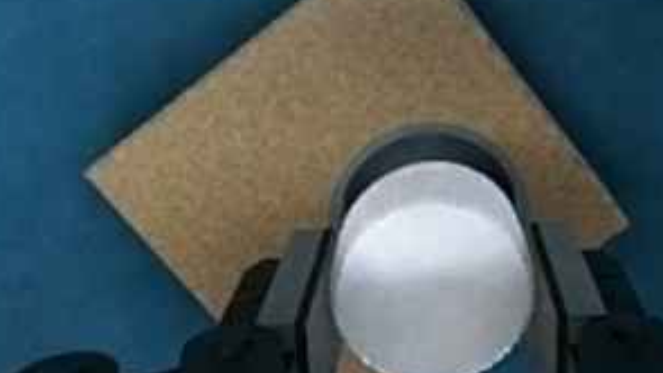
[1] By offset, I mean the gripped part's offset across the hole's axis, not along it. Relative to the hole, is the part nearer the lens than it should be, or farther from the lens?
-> Nearer
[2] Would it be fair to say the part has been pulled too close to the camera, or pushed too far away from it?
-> pulled
